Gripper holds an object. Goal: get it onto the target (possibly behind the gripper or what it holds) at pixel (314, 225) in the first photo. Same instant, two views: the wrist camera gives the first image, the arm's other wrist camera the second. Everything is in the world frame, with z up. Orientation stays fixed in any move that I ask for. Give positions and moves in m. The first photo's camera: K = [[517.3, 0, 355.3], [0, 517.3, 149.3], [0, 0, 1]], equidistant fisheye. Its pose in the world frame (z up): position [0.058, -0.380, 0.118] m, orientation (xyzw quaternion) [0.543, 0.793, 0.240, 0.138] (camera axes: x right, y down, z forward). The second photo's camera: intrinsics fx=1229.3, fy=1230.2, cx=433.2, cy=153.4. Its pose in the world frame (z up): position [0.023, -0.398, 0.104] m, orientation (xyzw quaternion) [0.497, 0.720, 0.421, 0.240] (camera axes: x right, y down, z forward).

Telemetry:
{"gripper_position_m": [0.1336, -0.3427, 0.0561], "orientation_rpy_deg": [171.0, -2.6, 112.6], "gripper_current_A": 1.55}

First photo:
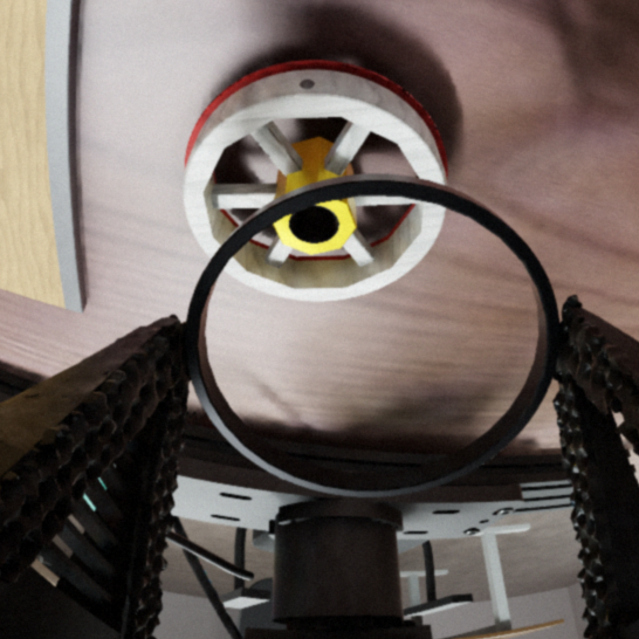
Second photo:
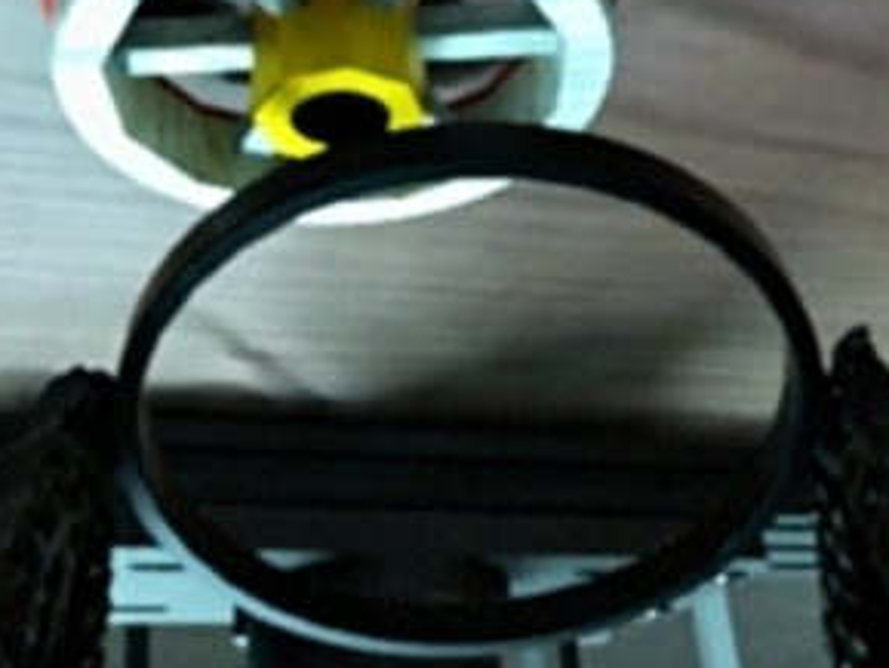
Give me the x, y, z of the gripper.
[0.1336, -0.3427, 0.0561]

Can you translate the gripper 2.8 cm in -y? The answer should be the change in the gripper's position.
[0.0000, -0.0280, 0.0000]
